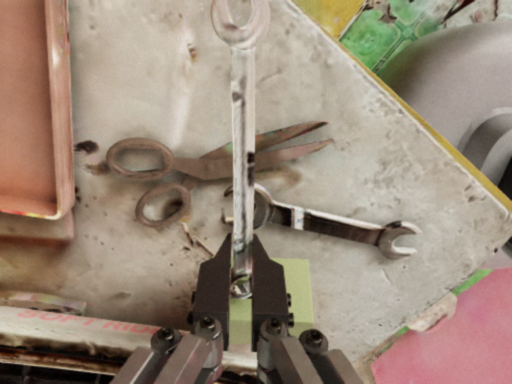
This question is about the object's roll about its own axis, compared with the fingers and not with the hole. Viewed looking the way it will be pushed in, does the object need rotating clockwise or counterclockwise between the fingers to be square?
clockwise
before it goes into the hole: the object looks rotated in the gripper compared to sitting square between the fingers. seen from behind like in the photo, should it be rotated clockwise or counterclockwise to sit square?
clockwise
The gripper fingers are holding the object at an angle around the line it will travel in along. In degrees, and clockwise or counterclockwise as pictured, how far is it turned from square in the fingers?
22 degrees, counterclockwise
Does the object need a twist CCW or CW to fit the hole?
It needs a 23° twist CW.
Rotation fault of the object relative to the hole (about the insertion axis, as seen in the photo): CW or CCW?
CCW
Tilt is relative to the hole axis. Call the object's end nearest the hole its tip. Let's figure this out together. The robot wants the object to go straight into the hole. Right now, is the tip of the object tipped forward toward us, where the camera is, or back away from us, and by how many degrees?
Forward toward us, 24 degrees.
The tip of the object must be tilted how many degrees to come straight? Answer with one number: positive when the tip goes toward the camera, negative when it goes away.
-24°
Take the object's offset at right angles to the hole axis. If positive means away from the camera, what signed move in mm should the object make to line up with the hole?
+6.7 mm
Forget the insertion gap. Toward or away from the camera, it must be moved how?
Away from the camera
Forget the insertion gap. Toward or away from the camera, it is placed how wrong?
Too much toward the camera
